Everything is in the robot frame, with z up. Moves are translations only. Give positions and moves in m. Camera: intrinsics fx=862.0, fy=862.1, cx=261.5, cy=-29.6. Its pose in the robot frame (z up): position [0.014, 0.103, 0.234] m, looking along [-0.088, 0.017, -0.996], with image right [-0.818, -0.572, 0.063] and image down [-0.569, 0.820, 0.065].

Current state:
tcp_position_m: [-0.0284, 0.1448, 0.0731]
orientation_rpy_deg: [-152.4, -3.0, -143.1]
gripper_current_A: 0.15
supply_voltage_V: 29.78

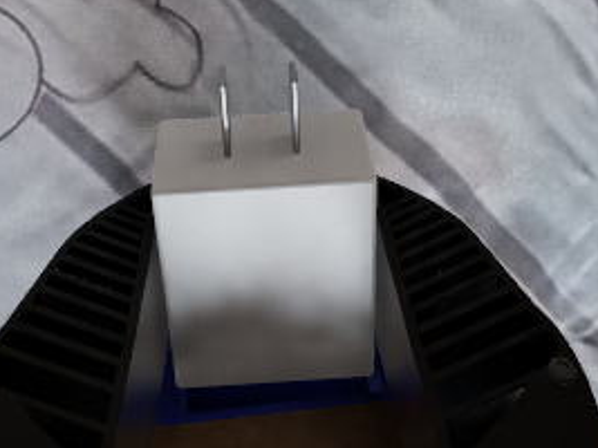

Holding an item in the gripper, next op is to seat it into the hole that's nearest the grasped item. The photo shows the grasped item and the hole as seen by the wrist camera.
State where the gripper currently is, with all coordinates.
[-0.0284, 0.1448, 0.0731]
